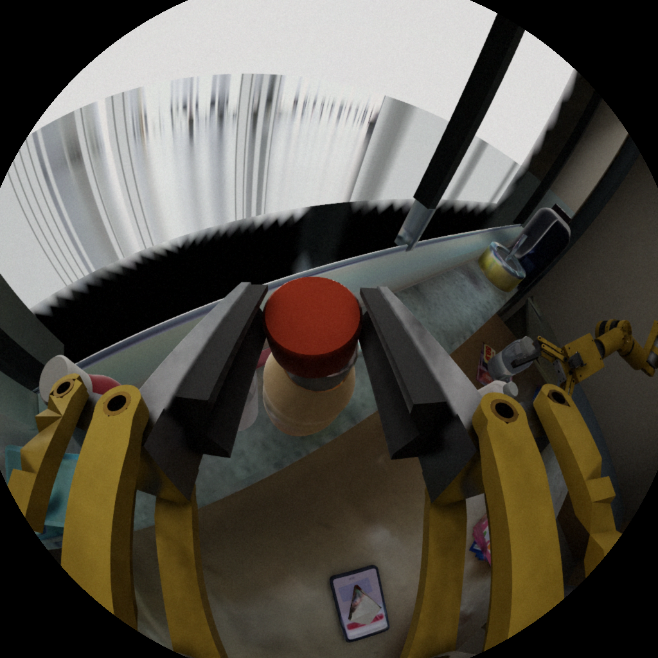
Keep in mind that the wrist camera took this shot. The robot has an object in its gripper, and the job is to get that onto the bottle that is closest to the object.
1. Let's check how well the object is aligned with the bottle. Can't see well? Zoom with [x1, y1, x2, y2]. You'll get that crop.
[230, 250, 390, 410]
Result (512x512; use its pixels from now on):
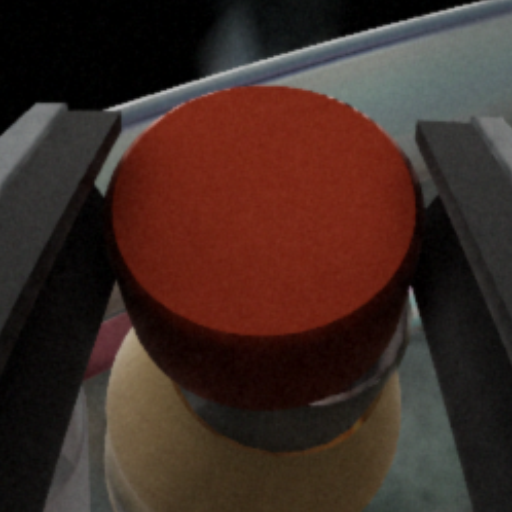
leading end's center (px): [265, 278]
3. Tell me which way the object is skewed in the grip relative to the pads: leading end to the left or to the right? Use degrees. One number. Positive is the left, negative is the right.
-1
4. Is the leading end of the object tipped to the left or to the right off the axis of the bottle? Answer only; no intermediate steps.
right
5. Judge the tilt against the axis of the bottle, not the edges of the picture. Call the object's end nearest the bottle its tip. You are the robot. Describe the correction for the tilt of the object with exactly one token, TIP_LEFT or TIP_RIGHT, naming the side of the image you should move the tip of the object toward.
TIP_LEFT
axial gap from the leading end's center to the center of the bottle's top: 5.0 mm
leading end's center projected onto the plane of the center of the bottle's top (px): [259, 295]
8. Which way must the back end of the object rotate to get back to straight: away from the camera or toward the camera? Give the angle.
Away from the camera, 4°
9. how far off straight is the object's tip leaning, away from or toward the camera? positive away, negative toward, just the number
+4°
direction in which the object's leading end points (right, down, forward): [-0.05, 0.52, 0.85]
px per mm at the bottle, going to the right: 6.7
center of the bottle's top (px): [297, 299]
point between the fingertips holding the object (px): [266, 181]
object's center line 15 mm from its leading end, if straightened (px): [284, 219]
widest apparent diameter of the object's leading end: 278 px
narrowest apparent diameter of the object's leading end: 242 px
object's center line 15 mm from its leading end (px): [264, 219]
